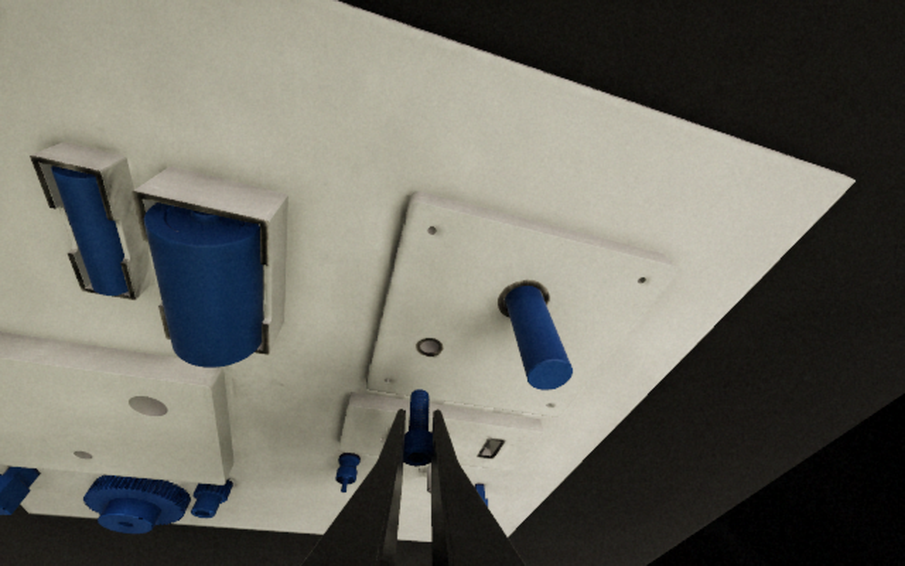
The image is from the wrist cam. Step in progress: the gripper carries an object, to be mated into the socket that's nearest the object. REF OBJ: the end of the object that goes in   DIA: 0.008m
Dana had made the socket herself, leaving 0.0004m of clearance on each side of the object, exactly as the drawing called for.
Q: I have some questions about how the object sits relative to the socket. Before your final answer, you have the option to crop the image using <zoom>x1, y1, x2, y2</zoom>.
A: <zoom>370, 320, 530, 480</zoom>
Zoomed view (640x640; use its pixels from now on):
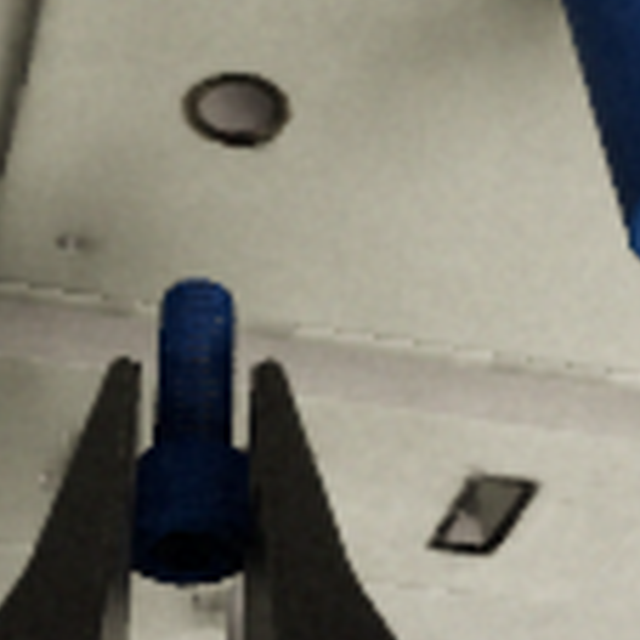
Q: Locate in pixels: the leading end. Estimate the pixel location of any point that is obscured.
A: [198, 302]
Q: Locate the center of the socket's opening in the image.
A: [237, 111]
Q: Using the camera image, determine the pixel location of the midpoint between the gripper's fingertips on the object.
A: [202, 408]
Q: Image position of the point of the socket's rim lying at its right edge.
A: [275, 111]
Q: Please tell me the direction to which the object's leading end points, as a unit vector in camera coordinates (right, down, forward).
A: [-0.04, -0.58, 0.81]
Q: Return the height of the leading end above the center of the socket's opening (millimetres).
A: 23 mm
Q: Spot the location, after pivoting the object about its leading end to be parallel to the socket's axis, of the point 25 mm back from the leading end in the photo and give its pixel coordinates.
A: [189, 527]
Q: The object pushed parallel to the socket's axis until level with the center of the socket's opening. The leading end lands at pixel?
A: [205, 137]
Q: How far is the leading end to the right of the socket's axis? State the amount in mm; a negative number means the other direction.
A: -4
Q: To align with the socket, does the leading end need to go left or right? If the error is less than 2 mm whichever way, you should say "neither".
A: Right
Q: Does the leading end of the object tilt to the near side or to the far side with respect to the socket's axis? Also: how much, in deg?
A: Far side, 2°
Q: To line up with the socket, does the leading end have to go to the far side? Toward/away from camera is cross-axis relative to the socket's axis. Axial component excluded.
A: No
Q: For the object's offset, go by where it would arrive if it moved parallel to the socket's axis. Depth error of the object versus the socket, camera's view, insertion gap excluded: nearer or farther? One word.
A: farther
